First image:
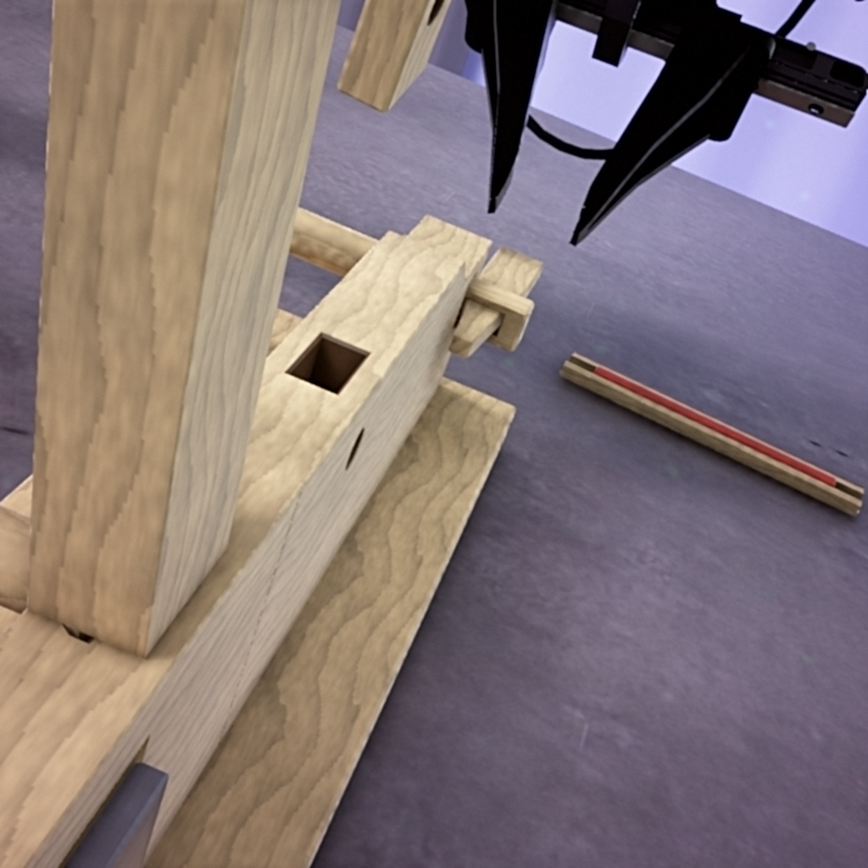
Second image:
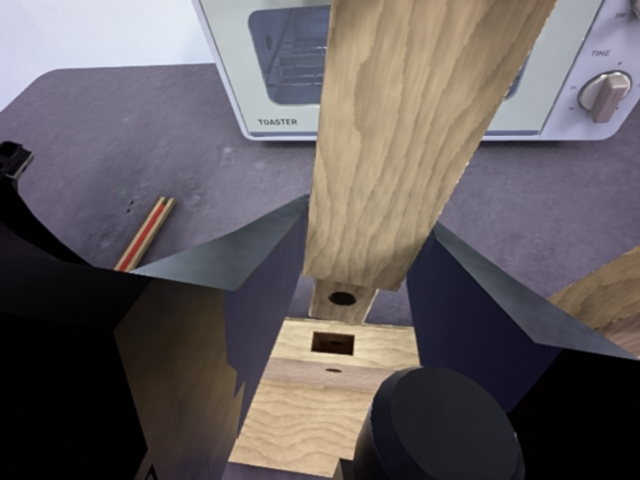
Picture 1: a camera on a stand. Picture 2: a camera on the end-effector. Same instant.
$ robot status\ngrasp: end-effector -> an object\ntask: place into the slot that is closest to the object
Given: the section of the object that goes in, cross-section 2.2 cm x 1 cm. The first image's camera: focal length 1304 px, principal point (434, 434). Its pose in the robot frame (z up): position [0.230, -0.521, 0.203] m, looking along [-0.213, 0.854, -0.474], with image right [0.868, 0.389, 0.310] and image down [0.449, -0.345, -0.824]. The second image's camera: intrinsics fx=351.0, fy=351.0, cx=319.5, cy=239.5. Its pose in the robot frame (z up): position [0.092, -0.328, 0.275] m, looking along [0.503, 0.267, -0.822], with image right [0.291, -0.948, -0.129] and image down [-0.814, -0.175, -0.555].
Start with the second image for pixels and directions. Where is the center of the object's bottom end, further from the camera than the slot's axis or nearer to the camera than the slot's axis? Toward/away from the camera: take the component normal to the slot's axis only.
nearer
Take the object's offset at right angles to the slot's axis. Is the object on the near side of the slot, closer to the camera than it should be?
Yes
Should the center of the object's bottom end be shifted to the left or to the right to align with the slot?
left
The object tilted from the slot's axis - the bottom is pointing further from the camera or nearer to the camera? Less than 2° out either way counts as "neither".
neither
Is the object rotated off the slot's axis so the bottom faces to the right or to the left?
left
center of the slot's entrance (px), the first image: (329, 361)
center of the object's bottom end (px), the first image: (380, 80)
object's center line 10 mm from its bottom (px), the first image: (398, 32)
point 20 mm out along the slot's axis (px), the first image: (356, 277)
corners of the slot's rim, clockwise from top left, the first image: (322, 332), (370, 352), (337, 394), (286, 372)
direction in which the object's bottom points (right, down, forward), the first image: [-0.34, 0.68, 0.66]
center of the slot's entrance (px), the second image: (332, 343)
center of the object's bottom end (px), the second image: (336, 310)
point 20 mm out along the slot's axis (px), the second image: (328, 330)
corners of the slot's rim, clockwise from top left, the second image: (313, 331), (354, 334), (352, 355), (311, 351)
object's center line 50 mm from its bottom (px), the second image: (359, 233)
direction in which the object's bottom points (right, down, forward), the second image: [-0.10, 0.61, 0.79]
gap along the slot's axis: 60.9 mm
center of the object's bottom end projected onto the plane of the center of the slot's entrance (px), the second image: (346, 353)
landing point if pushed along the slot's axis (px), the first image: (293, 366)
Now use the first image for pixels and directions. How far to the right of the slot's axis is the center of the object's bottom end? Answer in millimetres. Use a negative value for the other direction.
-6.8
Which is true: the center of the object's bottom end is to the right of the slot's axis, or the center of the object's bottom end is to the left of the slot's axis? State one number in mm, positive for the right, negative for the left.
-6.8
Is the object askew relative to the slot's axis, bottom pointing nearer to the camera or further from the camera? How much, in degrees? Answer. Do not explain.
further, 13°
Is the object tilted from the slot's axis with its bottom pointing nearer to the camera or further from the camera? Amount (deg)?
further, 13°
